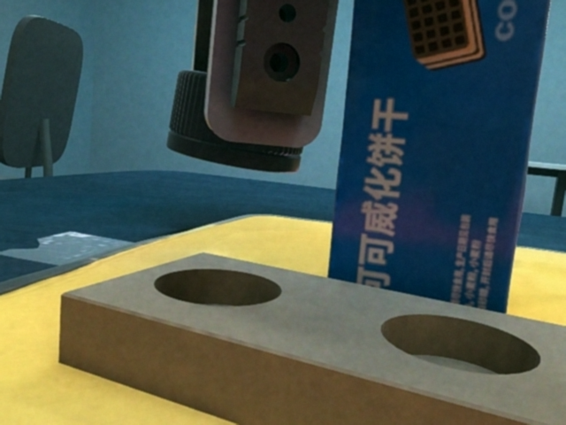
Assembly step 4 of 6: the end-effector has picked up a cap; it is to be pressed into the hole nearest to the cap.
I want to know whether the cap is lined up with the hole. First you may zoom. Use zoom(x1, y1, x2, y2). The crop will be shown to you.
zoom(70, 100, 370, 400)
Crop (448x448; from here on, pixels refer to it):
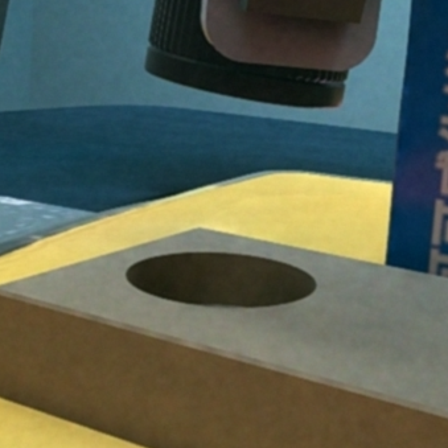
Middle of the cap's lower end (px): (244,87)
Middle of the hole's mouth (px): (222,276)
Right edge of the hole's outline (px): (316,282)
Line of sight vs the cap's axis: 83.8°
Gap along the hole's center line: 33.1 mm
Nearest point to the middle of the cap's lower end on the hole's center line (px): (237,83)
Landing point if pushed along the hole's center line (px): (227,297)
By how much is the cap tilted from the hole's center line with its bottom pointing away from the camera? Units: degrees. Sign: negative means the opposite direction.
+3.2
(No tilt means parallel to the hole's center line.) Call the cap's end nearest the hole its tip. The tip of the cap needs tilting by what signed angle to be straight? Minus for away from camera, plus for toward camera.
+3.2°
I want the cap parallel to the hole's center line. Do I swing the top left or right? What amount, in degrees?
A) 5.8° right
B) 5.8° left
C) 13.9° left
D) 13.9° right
B
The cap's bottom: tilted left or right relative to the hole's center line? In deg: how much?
5.8° left
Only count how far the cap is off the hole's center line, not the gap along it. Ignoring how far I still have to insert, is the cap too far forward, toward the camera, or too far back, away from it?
It's too far forward.
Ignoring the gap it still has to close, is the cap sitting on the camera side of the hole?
Yes
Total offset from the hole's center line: 11.3 mm
